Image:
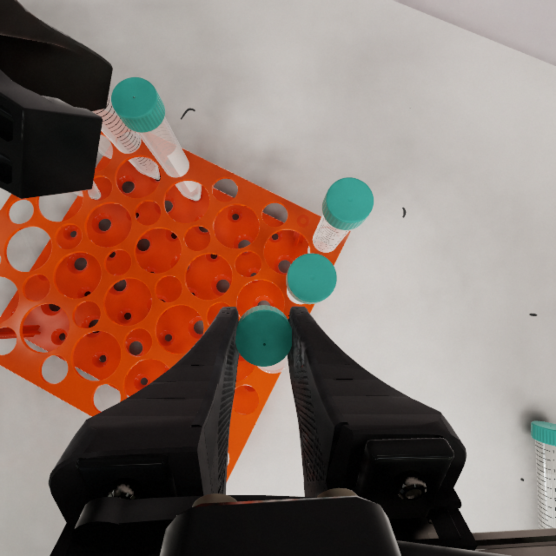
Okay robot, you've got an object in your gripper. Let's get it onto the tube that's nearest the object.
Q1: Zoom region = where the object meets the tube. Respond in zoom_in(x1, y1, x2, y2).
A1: zoom_in(160, 250, 310, 400)
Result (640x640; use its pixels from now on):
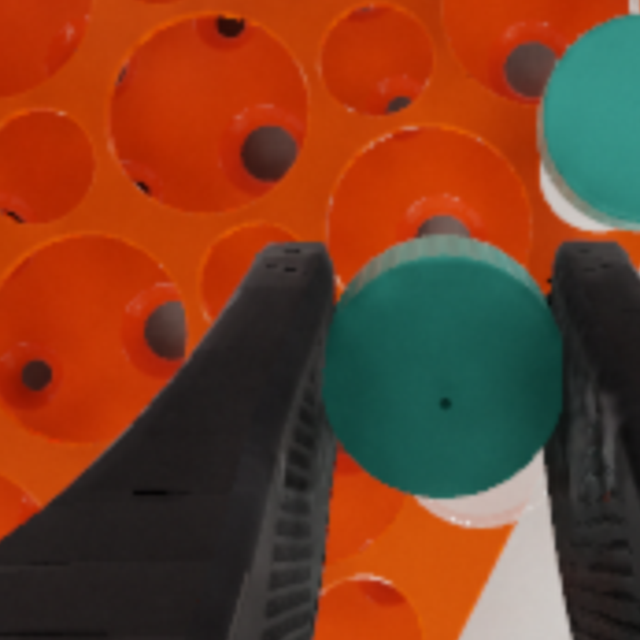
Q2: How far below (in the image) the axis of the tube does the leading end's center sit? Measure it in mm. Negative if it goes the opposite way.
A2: -8.3
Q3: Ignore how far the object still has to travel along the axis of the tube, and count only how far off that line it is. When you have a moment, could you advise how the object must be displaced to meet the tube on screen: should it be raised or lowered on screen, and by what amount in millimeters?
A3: Lowered, 8.3 mm
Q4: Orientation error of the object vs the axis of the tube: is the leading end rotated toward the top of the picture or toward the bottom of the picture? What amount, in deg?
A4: 11° up
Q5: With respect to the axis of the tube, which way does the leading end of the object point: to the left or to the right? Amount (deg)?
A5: 4° left
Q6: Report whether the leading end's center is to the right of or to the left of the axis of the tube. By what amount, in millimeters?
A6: 3.5 mm left
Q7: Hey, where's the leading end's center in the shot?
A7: (442, 350)
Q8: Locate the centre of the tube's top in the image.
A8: (480, 437)
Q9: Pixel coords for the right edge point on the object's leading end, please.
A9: (558, 348)
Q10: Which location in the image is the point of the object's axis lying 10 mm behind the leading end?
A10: (444, 378)
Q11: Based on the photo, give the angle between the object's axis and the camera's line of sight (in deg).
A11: 14
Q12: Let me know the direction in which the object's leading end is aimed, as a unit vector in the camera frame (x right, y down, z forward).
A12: [-0.07, -0.06, 1.00]
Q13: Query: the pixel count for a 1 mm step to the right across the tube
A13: 10.5
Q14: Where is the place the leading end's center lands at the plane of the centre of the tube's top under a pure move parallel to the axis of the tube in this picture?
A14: (444, 348)
